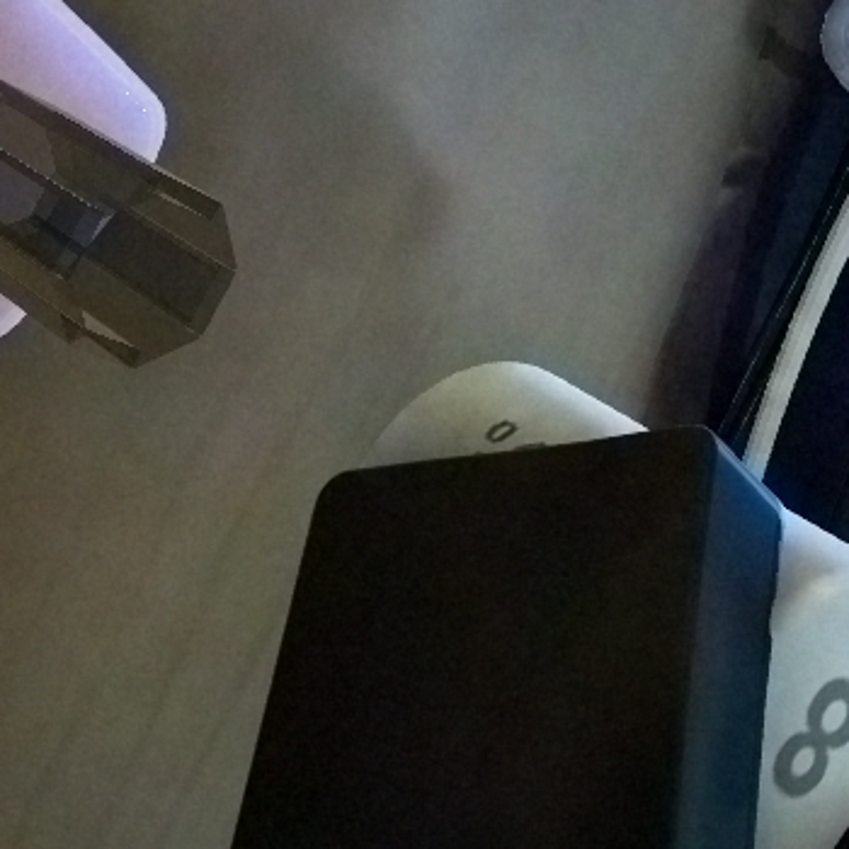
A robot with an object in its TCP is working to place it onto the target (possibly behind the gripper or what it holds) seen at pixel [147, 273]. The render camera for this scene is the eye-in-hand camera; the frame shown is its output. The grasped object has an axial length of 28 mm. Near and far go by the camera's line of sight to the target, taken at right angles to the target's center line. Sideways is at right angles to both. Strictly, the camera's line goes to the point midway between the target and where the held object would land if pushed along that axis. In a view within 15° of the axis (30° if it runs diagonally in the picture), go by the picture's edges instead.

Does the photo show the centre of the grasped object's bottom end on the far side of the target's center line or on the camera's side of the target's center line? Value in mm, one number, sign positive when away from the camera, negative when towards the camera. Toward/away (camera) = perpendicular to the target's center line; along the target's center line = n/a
3.2

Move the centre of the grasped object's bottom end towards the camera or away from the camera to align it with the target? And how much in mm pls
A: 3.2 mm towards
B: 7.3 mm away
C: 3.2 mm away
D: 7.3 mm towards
A

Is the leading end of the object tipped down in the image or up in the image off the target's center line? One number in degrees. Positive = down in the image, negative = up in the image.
1

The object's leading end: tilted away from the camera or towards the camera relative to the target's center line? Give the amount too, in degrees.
1° away

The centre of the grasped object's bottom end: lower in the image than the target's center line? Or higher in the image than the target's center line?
lower

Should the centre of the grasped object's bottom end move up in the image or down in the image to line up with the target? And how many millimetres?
0.8 mm up
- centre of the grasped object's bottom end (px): (468,508)
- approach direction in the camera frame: [-0.68, -0.35, 0.64]
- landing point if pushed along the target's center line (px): (173,305)
